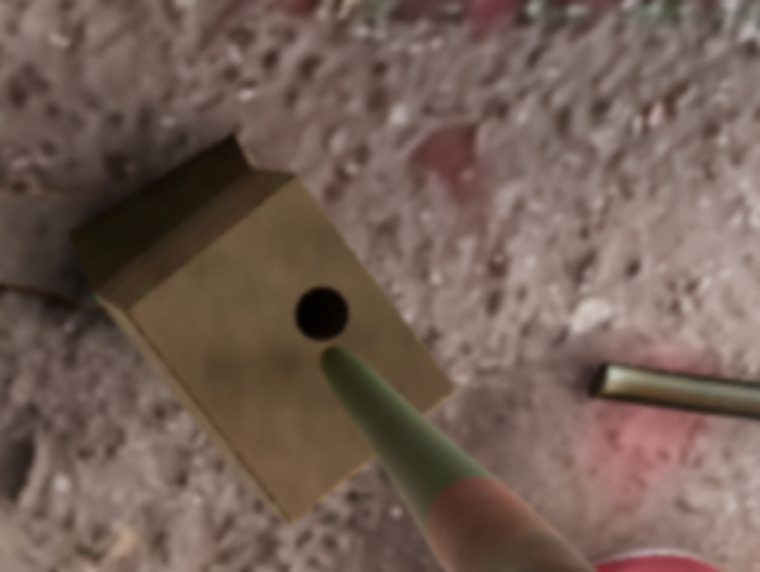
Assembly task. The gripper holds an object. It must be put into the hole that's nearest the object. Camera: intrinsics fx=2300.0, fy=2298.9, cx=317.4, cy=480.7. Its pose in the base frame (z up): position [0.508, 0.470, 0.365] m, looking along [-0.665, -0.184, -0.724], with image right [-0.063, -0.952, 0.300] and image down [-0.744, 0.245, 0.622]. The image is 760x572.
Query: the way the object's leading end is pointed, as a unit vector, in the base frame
[-0.45, -0.09, -0.89]
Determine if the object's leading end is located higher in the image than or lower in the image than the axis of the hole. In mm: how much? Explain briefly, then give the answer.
Leading end at (330, 355), hole at (321, 314)
Gap along the axis ≈ 6.0 mm
Pushed straight in, it lands at (322, 351)
Its miss has a component of 37.9 px toward the bottom of the picture
Scale that way ≈ 5.74 px/mm
Offset = 37.9 / 5.74 = 6.6 mm
Answer: Lower, 6.6 mm
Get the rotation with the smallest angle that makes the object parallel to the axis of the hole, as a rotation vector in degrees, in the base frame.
[4, 4, -3]
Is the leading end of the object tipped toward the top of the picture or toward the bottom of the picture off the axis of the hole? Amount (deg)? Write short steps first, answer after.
Leading end at (330, 355)
50 mm back along its center line: (382, 416)
If it were straight, that would be at (407, 389)
The difference has a component of 26.5 px toward the bottom of the picture
At about 6.6 px/mm, that's 26.5 / 6.6 = 4.0 mm
Its rear end leans asin(4.0 / 50) = 5° that way, so its leading end points toward the top of the picture
Answer: Up, 5°
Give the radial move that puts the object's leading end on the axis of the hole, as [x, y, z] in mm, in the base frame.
[5.6, -1.4, -3.3]
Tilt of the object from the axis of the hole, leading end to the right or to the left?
Right
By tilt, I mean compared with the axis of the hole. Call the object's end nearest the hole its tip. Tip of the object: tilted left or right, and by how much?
Right by 4°
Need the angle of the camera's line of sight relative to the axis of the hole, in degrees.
14°
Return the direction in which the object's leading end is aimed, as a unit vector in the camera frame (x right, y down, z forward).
[-0.15, -0.24, 0.96]
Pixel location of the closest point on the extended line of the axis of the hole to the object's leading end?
(329, 317)
